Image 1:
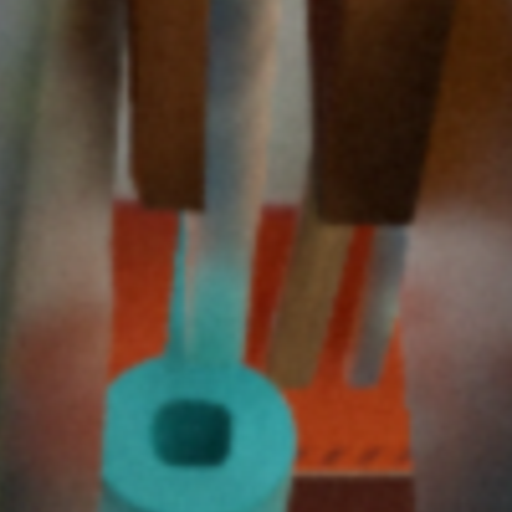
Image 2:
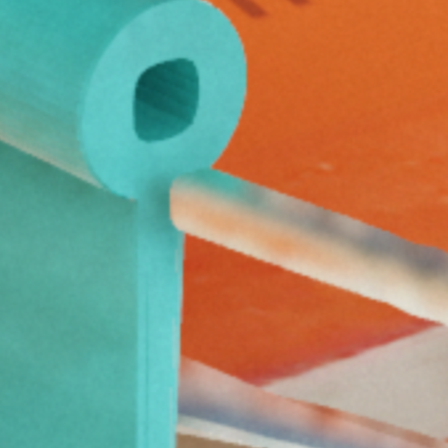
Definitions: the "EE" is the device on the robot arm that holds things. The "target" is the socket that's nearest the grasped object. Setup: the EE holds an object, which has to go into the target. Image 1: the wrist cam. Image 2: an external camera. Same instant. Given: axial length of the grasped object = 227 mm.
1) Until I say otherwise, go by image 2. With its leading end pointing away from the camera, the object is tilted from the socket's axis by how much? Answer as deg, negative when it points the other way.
3
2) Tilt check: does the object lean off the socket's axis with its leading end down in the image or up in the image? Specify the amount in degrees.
4° down
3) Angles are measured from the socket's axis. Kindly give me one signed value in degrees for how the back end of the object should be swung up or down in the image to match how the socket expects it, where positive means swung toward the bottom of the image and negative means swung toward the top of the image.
+4°
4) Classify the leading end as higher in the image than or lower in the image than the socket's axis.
lower
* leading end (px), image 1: (214, 346)
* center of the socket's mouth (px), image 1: (192, 433)
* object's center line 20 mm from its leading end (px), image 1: (221, 248)
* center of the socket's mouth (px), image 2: (165, 100)
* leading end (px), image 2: (189, 196)
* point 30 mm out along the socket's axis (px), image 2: (393, 204)
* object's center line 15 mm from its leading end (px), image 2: (300, 236)
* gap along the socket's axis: 5.4 mm
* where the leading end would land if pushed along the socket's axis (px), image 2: (150, 178)
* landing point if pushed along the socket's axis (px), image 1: (213, 372)
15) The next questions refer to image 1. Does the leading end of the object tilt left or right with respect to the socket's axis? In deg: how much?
0°
